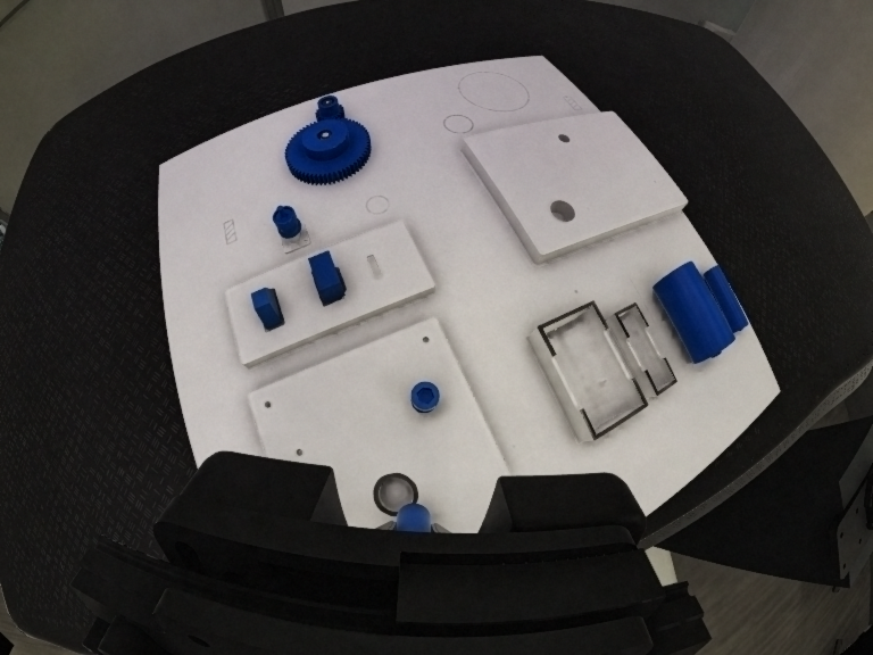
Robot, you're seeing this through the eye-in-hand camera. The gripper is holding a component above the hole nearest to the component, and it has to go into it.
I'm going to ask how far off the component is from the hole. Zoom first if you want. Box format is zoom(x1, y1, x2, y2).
zoom(350, 450, 490, 590)
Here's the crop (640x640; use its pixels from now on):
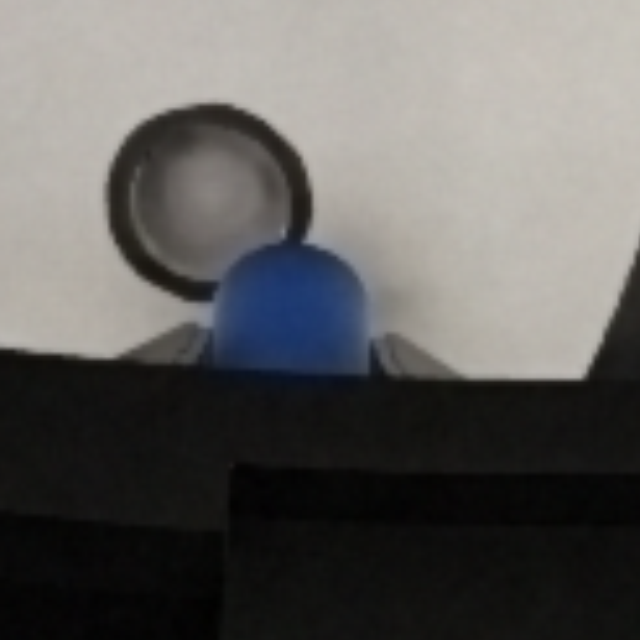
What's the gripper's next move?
Swing the component's back end 12.1° up in the image, pivoting on its leading end. Shift the component 9 mm left and 11 mm up in the image. Then guide it straight in.
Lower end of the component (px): [291, 311]
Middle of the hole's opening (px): [209, 204]
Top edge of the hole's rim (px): [210, 125]
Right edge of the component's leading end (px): [370, 312]
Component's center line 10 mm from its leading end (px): [289, 347]
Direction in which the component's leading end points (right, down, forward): [-0.04, 0.12, 0.99]
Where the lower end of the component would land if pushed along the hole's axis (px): [292, 304]
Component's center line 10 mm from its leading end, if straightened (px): [291, 327]
